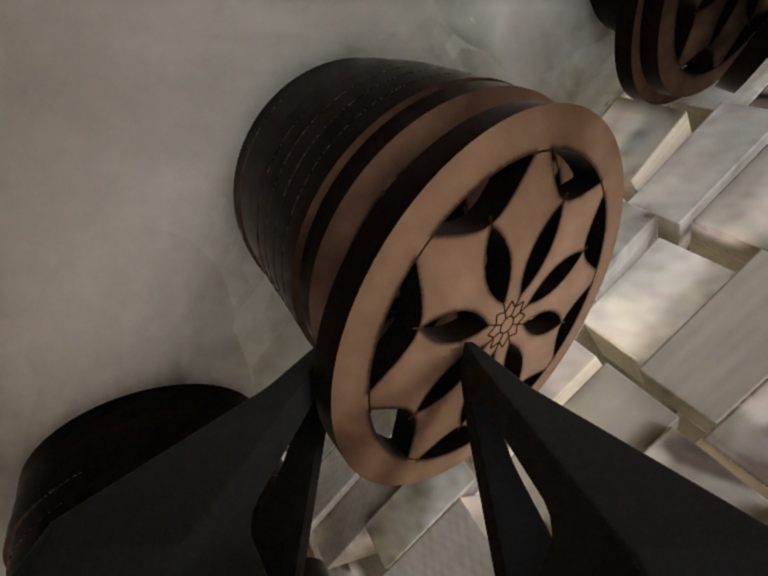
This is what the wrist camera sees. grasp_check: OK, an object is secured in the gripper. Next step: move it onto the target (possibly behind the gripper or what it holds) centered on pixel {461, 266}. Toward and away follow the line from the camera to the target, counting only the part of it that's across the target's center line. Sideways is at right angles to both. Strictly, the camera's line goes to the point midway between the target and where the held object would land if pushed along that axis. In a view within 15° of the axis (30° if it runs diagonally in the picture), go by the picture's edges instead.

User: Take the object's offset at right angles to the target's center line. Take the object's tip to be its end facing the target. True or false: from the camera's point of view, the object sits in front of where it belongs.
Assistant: True
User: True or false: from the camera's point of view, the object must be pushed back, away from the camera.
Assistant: True
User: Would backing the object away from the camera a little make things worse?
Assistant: No
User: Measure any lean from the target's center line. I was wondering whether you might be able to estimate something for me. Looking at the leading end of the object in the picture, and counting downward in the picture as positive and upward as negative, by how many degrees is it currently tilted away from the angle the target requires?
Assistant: +9°
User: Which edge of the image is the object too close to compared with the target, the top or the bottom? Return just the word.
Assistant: bottom
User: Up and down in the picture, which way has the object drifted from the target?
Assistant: Down
